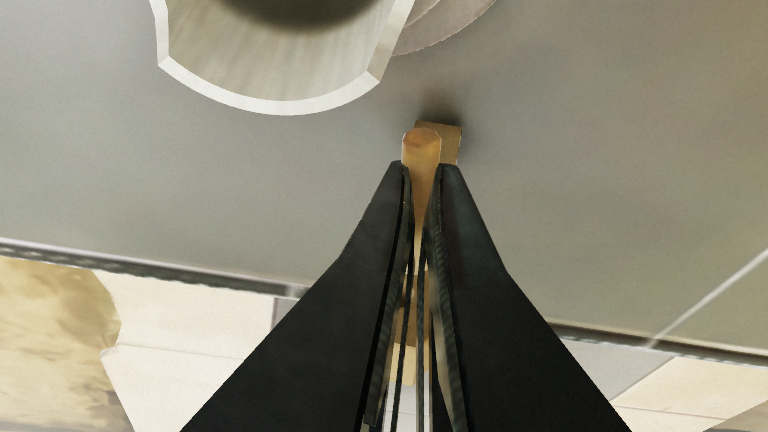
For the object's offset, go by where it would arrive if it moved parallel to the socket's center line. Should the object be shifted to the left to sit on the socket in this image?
Yes
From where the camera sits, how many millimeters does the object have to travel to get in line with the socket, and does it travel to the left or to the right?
4 mm, to the left
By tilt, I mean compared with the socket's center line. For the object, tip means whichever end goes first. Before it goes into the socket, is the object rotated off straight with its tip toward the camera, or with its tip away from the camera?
It's rotated with its tip toward the camera.
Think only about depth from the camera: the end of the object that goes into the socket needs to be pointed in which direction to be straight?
Away from the camera
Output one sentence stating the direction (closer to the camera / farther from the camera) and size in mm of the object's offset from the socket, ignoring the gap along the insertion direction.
The object is 3 mm closer to the camera.
